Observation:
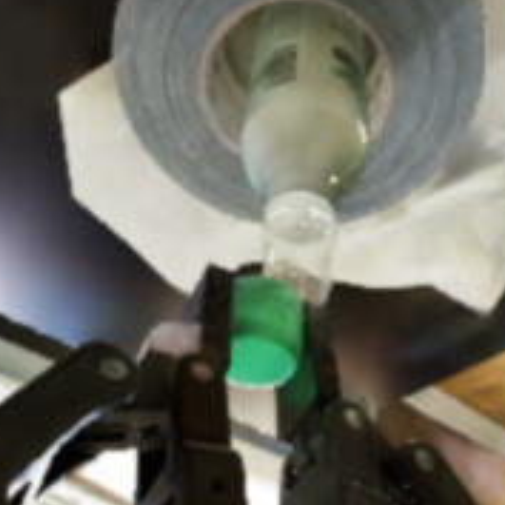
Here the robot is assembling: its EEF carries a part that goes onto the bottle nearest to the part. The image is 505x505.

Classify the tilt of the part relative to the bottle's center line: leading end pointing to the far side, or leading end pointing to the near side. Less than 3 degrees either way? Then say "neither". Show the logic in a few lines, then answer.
If it were straight, the part would be seen about 51° from end-on
It's seen about 51° from end-on
Its rear end leans 51 - 51 = 0°
Answer: neither
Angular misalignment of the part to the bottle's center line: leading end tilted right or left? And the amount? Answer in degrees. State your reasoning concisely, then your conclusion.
Leading end at (259, 304)
20 mm back along its center line: (252, 361)
If it were straight, that would be at (252, 361)
The difference has a component of 0.1 px left
At about 3.73 px/mm, that's 0.1 / 3.73 = 0.0 mm
Its rear end leans asin(0.0 / 20) = 0° that way
Answer: 0 degrees
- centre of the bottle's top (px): (295, 288)
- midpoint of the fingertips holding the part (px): (255, 308)
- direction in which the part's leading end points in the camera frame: [0.07, -0.77, 0.64]
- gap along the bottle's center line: 4.5 mm
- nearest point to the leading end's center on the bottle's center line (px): (294, 300)
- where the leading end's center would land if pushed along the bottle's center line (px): (260, 292)
